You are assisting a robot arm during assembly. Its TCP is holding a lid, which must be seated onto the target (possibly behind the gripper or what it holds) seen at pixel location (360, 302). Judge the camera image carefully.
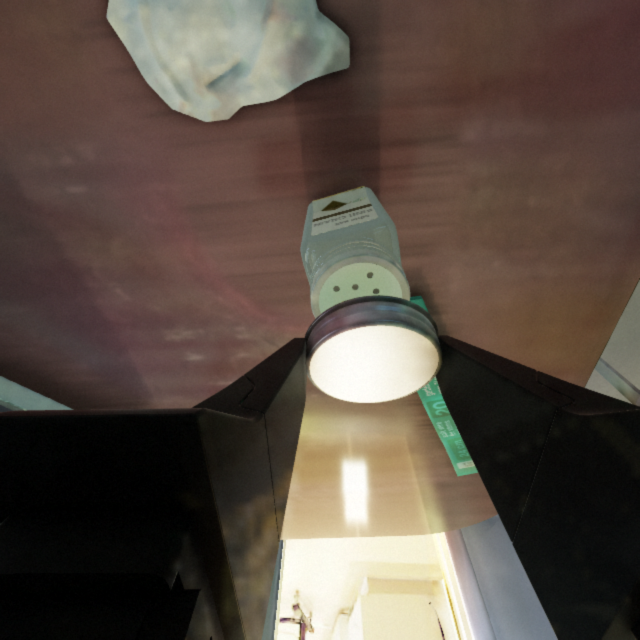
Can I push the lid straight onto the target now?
No. Swing the lid's rear end 3° right and 12° toward the camera, pivoting on its leading end. Shift the lid 4.2 mm toward the camera. Then guide it straight on.
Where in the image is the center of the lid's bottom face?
(369,344)
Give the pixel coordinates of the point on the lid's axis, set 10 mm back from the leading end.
(372,368)
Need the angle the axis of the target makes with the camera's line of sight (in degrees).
30°
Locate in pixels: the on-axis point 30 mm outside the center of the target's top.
(370,349)
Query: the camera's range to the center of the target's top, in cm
12.5 cm
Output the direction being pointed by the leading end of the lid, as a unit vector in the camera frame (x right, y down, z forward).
[0.02, -0.71, 0.70]
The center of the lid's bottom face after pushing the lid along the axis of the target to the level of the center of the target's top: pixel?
(362,310)
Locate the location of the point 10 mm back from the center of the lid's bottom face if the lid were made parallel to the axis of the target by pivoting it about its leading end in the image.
(373,363)
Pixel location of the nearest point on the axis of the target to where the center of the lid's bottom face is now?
(367,334)
